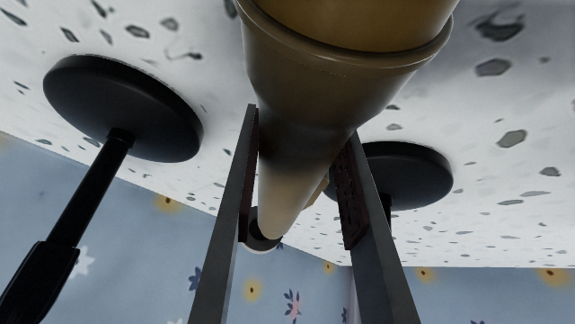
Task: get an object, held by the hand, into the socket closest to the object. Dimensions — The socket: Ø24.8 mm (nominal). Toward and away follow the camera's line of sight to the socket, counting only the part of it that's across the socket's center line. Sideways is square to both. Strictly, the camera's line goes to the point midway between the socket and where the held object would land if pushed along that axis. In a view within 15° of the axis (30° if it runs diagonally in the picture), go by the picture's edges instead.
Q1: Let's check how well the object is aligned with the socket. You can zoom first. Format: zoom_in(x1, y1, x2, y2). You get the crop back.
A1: zoom_in(220, 180, 320, 280)
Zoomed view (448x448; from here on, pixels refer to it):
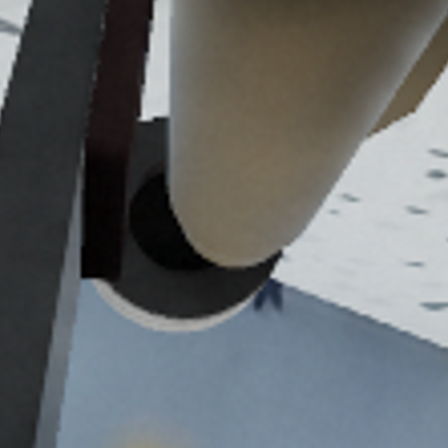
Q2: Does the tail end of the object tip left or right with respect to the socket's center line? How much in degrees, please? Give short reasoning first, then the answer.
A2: Leading end at [235, 212]
50 mm back along its center line: [261, 130]
If it were straight, that would be at [278, 136]
The difference has a component of 17.5 px left
At about 6.02 px/mm, that's 17.5 / 6.02 = 2.9 mm
Its tail end leans asin(2.9 / 50) = 3° that way, so its leading end points right
Final answer: 3° left
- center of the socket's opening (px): [187, 212]
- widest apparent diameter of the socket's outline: 117 px
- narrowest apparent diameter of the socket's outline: 116 px
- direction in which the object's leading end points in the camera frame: [-0.14, 0.49, 0.86]
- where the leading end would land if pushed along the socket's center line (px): [228, 226]
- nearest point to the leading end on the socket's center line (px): [192, 197]
